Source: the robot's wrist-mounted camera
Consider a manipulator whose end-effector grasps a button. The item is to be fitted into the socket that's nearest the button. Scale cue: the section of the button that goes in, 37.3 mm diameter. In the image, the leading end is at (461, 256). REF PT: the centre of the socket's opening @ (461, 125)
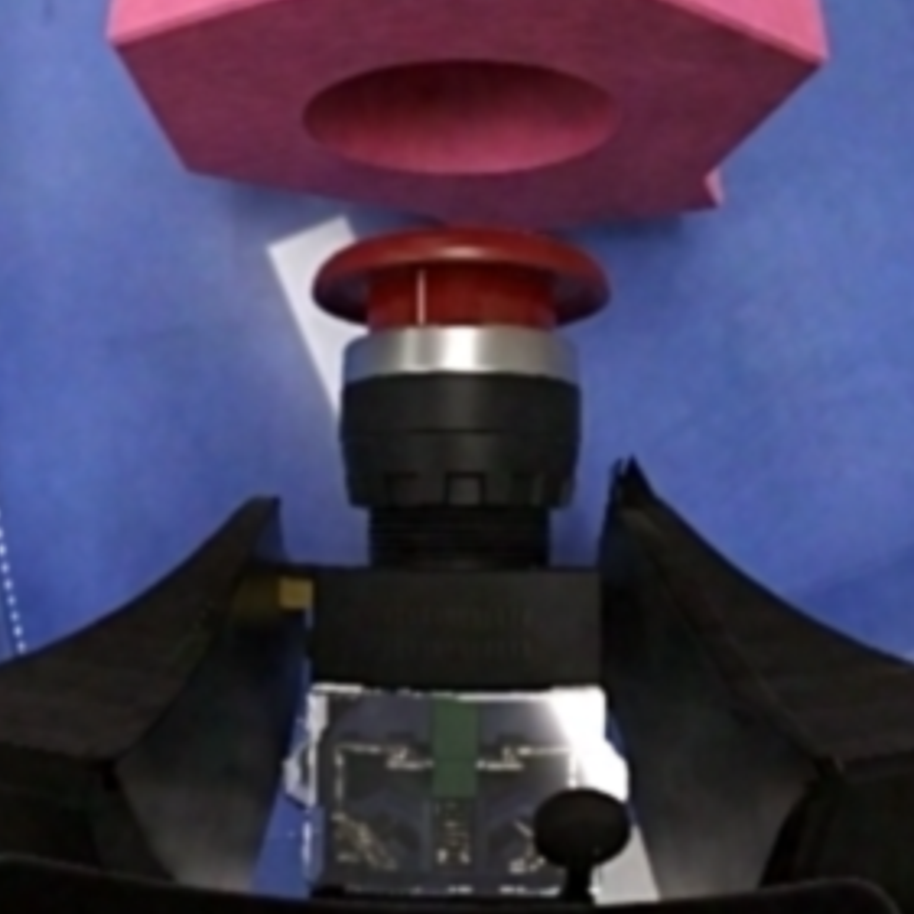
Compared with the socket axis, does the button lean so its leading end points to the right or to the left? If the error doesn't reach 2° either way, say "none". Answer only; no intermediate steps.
none

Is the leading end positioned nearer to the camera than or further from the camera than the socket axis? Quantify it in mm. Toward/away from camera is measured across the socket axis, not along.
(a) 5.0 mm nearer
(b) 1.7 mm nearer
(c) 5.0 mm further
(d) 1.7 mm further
c

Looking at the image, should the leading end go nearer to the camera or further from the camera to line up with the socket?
Nearer

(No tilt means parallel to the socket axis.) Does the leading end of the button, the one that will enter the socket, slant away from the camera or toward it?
away

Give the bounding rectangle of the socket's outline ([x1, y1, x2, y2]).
[302, 59, 621, 173]

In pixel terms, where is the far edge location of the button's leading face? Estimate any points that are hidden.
(461, 290)

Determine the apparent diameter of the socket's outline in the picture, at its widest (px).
319

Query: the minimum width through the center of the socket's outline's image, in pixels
114

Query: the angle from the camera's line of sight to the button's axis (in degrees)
72.2

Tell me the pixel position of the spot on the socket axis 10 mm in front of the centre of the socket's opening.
(462, 201)

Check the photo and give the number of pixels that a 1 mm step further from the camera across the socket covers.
2.8

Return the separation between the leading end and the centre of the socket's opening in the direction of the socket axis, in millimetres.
15.8

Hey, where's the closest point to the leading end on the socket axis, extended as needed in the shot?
(462, 247)

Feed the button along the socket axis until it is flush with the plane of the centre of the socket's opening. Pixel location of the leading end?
(460, 138)
